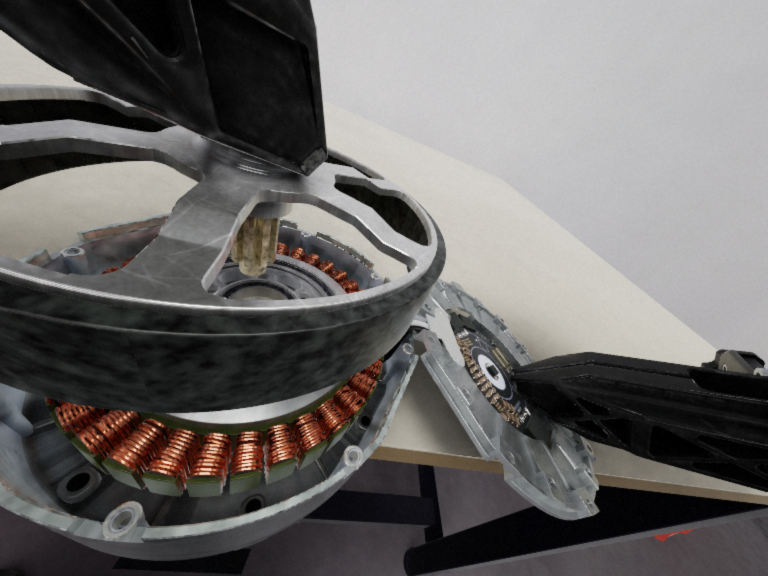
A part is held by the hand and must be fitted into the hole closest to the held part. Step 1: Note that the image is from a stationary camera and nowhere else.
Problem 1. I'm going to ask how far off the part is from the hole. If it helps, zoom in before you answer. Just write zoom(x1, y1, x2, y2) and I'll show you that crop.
zoom(160, 90, 430, 360)
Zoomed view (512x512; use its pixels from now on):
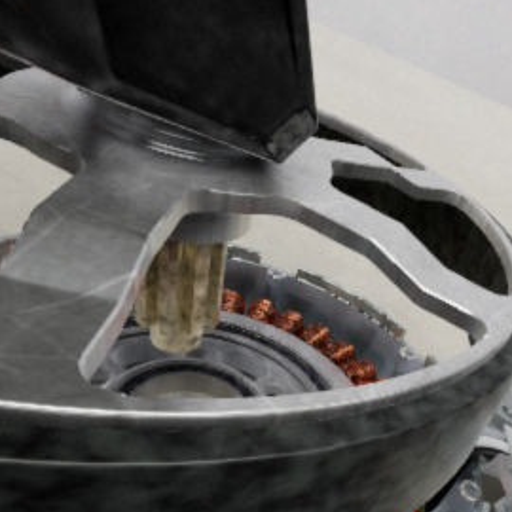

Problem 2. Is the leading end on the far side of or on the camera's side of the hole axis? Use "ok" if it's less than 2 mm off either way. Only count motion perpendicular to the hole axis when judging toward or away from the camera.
Far side

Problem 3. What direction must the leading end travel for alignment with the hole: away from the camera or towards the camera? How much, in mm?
3.9 mm towards
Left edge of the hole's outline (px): (130, 405)
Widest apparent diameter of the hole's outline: 113 px
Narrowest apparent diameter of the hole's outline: 74 px
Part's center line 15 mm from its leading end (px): (181, 242)

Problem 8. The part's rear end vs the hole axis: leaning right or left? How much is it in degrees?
1.0° left
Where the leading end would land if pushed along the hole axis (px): (172, 388)
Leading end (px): (176, 339)

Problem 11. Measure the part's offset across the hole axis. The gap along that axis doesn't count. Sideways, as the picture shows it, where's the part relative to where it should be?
Too far left

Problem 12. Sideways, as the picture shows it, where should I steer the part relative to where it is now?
Further right
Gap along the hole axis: 9.5 mm
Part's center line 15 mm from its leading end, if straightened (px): (183, 244)
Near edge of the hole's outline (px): (186, 448)
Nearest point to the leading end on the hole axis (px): (194, 359)
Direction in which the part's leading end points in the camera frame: [-0.33, 0.74, 0.58]

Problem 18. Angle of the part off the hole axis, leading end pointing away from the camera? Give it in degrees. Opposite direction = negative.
-1.0
